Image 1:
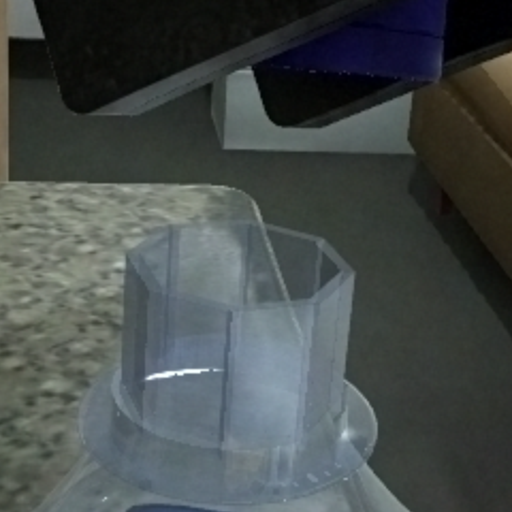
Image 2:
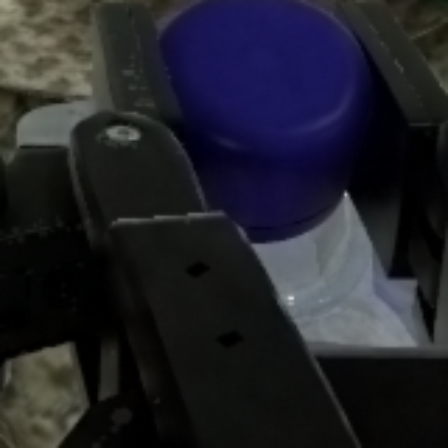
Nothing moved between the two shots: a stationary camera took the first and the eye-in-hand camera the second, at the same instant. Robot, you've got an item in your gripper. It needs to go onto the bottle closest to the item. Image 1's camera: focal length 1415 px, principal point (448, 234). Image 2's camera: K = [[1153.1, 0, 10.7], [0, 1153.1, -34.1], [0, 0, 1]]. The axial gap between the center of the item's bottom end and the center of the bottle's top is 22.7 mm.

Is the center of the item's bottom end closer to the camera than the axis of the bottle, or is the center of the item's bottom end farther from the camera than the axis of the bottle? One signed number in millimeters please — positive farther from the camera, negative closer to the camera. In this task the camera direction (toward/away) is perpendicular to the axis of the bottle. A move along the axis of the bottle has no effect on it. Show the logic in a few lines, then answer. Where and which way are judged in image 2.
Image 2: bottom at (243, 153), bottle at (265, 184)
Image 1: bottom at (289, 68), bottle at (242, 262)
Let g be the gap along the axis, d the offset away from image 2's camera, and s the offset to the right in image 2
s ≈ -2.0 mm
In image 2 it looks 4.7 mm out along the axis: 0.4 g + 0.92 d + 0.01 s = 4.7
In image 1 it looks 19.0 mm out along the axis: 0.91 g + 0.2 d + 0.37 s = 19.0
Solving: g = 22.7 mm, d = -4.8 mm
Answer: -4.8

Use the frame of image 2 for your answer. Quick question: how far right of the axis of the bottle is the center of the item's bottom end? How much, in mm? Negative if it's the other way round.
-2.0

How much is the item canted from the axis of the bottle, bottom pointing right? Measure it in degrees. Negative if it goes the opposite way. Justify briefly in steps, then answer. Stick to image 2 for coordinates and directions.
Bottom at (243, 153)
20 mm back along its center line: (263, 63)
If it were straight, that would be at (226, 87)
The difference has a component of 41.0 px right
At about 7.92 px/mm, that's 41.0 / 7.92 = 5.2 mm
Its top leans asin(5.2 / 20) = 15° that way, so its bottom points left
Answer: -15

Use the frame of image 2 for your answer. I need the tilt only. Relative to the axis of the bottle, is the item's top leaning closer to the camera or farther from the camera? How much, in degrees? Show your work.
Bottom at (243, 153)
20 mm back along its center line: (263, 63)
If it were straight, that would be at (226, 87)
The difference has a component of 18.9 px farther from the camera
At about 6.9 px/mm, that's 18.9 / 6.9 = 2.7 mm
Its top leans asin(2.7 / 20) = 8° that way, so its bottom points closer to the camera
Answer: 8 degrees farther
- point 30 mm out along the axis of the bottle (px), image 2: (245, 97)
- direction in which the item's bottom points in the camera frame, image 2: [0.02, 0.70, 0.72]
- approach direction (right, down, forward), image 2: [0.26, 0.55, 0.79]
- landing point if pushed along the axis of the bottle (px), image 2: (258, 214)
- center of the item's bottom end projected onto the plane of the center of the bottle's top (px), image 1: (272, 280)

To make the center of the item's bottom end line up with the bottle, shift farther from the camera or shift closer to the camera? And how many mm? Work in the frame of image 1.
4.0 mm farther

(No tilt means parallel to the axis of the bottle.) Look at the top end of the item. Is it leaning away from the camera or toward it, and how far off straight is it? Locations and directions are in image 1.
Away from the camera, 17 degrees

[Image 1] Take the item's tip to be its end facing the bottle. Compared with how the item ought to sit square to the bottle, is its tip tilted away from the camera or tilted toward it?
Toward it
